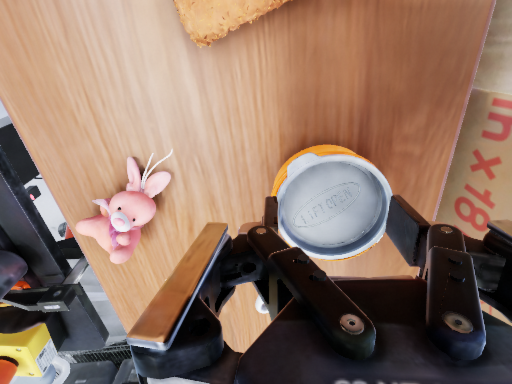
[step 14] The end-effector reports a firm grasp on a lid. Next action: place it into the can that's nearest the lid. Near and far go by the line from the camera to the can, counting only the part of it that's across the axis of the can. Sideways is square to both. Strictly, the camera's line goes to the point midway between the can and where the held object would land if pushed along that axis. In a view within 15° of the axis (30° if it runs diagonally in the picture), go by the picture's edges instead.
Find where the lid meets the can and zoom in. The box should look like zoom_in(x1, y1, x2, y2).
zoom_in(190, 60, 460, 330)
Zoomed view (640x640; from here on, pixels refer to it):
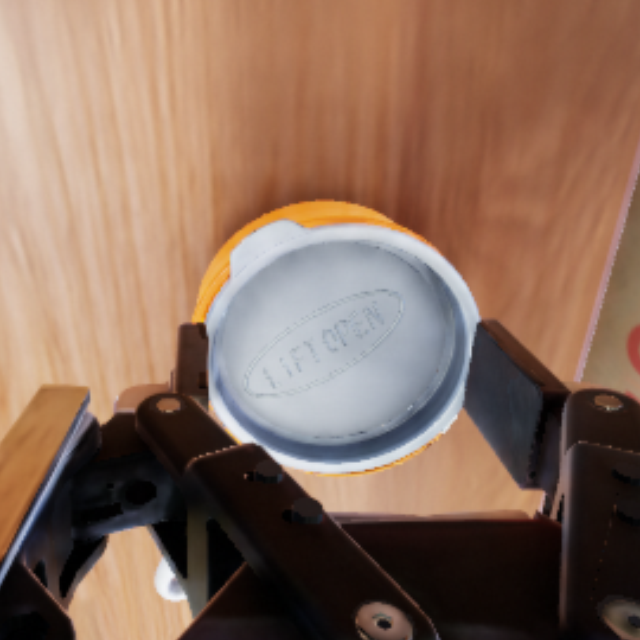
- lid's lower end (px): [330, 343]
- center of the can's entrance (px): [354, 393]
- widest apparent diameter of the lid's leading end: 245 px
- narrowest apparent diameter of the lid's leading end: 214 px
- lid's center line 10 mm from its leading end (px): [338, 361]
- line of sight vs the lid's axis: 27 degrees
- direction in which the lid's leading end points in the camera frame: [0.06, -0.39, 0.92]
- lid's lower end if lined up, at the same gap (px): [362, 412]
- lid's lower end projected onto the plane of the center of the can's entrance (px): [323, 325]
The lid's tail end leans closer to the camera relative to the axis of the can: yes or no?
yes
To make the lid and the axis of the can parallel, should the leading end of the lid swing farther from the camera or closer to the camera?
closer
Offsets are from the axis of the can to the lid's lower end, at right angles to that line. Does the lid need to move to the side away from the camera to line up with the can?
Yes
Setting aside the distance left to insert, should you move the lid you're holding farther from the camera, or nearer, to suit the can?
Farther
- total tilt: 9 degrees
